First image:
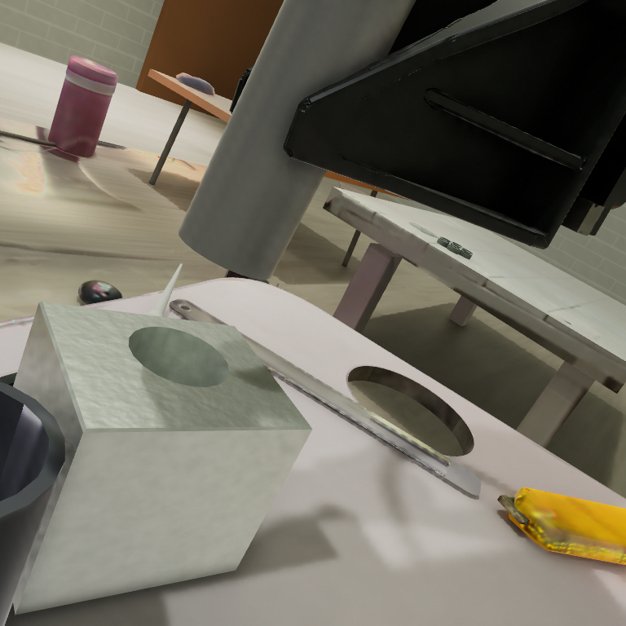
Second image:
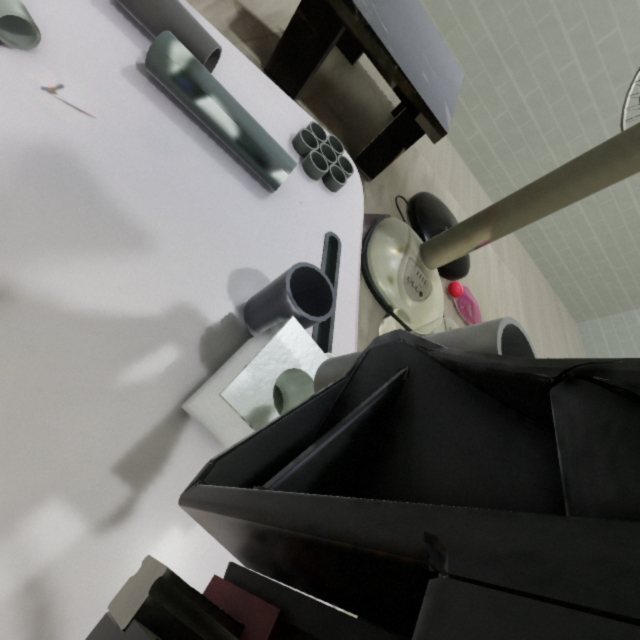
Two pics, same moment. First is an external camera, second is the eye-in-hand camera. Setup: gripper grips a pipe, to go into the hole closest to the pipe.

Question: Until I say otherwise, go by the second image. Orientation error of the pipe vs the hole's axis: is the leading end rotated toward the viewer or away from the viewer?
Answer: away
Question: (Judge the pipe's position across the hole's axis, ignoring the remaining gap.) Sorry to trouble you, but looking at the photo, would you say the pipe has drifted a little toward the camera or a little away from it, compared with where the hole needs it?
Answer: toward
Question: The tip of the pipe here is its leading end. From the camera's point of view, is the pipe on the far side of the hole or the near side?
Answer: The near side
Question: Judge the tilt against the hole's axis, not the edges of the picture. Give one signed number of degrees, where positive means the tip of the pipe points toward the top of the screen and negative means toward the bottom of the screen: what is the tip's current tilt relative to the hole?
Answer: 3
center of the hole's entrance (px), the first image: (180, 355)
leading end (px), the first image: (226, 253)
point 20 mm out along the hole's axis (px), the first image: (205, 295)
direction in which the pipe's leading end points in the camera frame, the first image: [-0.47, 0.84, 0.27]
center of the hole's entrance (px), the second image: (296, 395)
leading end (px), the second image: (337, 386)
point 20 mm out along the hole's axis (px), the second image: (320, 390)
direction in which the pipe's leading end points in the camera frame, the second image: [-0.60, 0.24, 0.76]
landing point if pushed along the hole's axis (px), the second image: (295, 395)
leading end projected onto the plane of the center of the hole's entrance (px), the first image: (182, 356)
